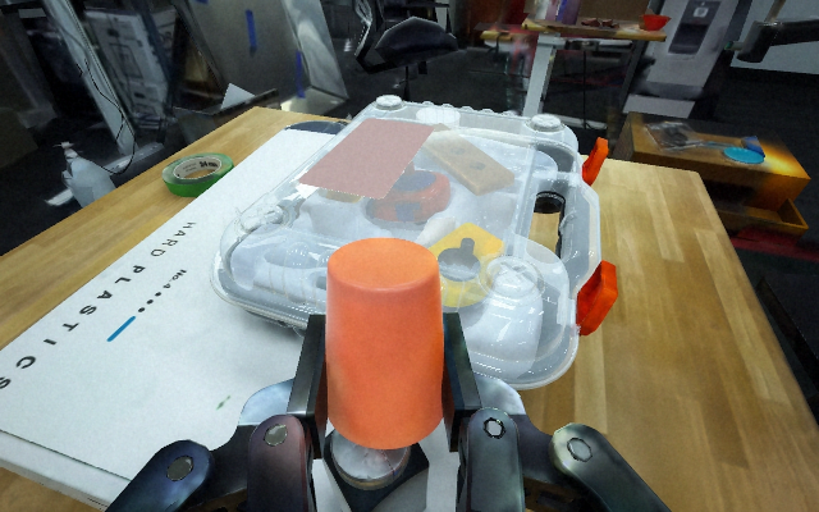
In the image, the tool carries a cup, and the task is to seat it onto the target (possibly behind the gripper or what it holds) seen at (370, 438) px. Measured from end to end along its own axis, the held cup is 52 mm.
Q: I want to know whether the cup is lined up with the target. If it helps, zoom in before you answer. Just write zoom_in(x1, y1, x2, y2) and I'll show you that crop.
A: zoom_in(220, 202, 530, 512)
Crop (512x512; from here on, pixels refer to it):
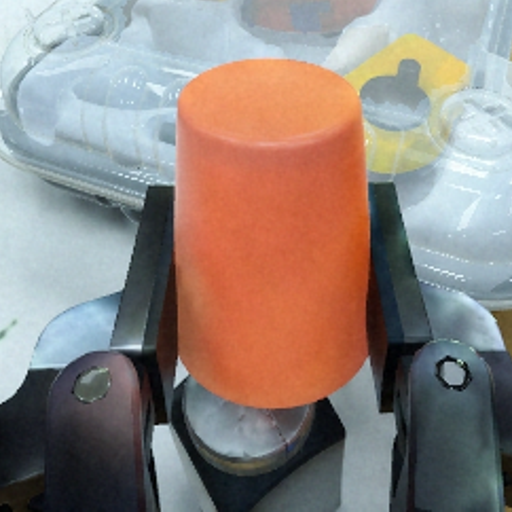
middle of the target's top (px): [247, 390]
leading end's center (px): [274, 319]
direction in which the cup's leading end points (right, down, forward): [-0.01, 0.88, 0.47]
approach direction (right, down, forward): [-0.01, 0.74, 0.67]
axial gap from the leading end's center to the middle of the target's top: 28.6 mm
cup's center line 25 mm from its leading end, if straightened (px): [269, 248]
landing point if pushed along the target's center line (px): [278, 380]

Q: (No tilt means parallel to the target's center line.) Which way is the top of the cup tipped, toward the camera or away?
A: away

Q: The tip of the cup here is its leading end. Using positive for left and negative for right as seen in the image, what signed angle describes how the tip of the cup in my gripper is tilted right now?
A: 3°

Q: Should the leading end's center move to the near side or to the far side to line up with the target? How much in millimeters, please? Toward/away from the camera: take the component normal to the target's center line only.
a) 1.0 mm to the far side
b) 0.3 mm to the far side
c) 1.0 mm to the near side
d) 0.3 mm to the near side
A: c

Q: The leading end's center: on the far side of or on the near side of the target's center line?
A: far side
